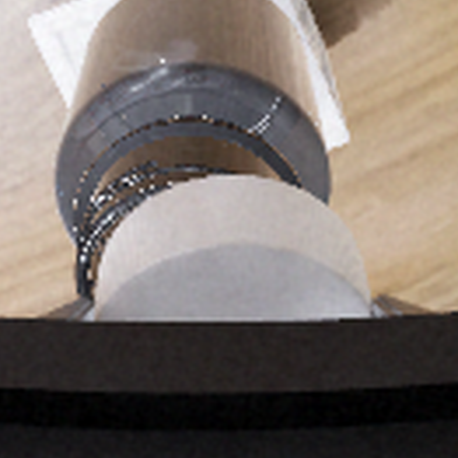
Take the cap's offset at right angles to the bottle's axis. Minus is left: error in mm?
6 mm
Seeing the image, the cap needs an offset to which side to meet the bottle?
The left
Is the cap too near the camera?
Yes
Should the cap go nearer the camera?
No
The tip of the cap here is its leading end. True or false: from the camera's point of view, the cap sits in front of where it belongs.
True
